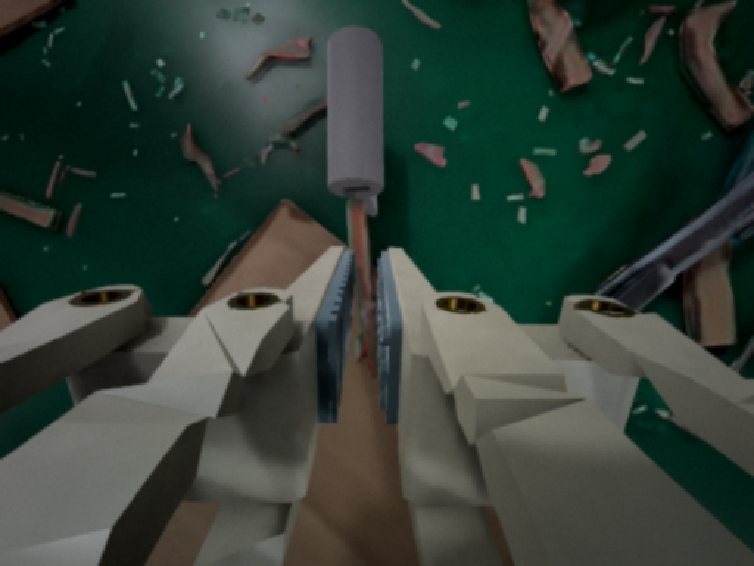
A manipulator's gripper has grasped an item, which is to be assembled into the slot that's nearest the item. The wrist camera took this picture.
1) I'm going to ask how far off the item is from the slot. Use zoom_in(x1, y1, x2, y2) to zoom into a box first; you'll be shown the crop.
zoom_in(280, 170, 430, 320)
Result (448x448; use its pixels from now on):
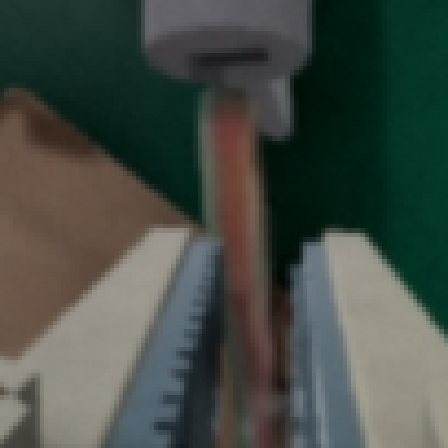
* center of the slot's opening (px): (227, 58)
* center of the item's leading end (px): (224, 83)
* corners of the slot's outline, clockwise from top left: (182, 54), (264, 49), (270, 62), (191, 67)
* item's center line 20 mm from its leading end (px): (243, 265)
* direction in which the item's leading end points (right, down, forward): [-0.11, -0.99, 0.06]
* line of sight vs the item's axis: 72°
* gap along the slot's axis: 0.22 cm
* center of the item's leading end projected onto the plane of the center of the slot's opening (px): (223, 64)
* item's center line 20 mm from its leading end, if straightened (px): (224, 266)
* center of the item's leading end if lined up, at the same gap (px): (227, 78)
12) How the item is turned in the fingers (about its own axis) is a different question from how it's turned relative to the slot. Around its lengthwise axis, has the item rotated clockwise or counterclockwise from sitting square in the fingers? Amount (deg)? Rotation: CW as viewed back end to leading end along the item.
Can't tell exactly from this view: probably between 5° clockwise and 27° counterclockwise. A closer look or another angle would help.
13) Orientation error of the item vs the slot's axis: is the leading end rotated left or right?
left
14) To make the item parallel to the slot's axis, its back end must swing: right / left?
left
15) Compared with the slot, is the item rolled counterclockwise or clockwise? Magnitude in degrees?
Can't tell exactly from this view: probably between 23° clockwise and 8° counterclockwise. I'd look again from closer, or from another side.
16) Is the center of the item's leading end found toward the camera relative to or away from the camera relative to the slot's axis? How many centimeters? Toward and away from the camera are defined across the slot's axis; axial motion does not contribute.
0.17 cm away
